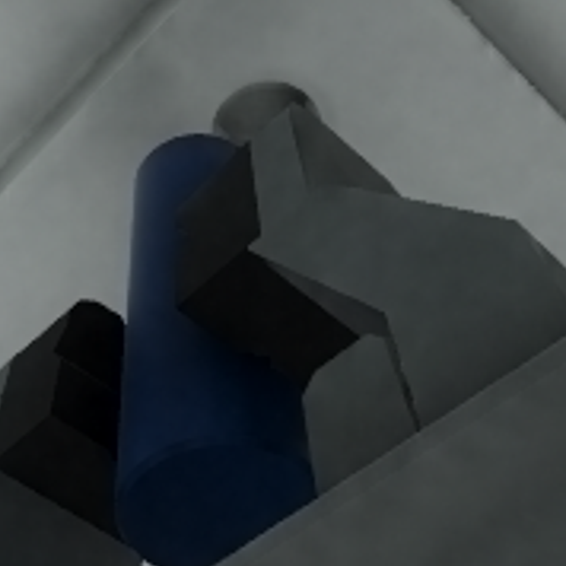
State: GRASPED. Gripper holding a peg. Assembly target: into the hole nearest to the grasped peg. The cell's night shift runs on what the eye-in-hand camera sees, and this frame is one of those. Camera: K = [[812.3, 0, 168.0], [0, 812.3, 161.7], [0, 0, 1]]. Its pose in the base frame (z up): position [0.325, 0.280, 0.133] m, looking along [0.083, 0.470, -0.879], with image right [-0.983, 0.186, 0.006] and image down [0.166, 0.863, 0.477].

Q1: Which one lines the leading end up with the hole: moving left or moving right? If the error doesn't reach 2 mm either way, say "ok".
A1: right
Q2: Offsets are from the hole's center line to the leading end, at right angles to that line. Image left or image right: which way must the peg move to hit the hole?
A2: Image right
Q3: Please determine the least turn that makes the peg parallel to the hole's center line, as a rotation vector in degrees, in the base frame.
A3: [0, 0, 0]
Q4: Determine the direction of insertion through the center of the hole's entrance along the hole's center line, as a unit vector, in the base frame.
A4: [0.00, 0.00, -1.00]
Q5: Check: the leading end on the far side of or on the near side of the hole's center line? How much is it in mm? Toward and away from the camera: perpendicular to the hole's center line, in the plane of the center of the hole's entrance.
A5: 4.5 mm to the near side
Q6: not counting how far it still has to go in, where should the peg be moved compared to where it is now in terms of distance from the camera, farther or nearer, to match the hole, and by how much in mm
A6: farther, 4.5 mm
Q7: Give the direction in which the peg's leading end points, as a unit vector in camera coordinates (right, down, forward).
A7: [-0.01, -0.47, 0.88]
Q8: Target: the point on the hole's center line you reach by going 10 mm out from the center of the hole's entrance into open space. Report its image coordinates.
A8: (274, 164)
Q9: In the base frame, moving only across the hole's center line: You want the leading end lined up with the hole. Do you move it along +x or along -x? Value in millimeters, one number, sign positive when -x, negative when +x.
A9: 10.9
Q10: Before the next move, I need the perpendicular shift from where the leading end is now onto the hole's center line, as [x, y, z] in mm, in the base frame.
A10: [-10.9, 4.5, 0.0]
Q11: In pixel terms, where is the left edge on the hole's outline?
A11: (212, 141)
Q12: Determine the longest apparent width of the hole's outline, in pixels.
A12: 111
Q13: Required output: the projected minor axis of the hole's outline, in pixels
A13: 97
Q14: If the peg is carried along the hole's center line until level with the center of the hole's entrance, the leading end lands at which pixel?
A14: (191, 118)
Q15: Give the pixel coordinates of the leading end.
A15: (196, 188)
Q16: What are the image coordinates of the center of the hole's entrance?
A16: (266, 132)
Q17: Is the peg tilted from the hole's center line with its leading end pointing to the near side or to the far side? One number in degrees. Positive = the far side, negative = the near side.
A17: 0
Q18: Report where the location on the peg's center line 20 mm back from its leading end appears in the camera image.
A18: (203, 281)
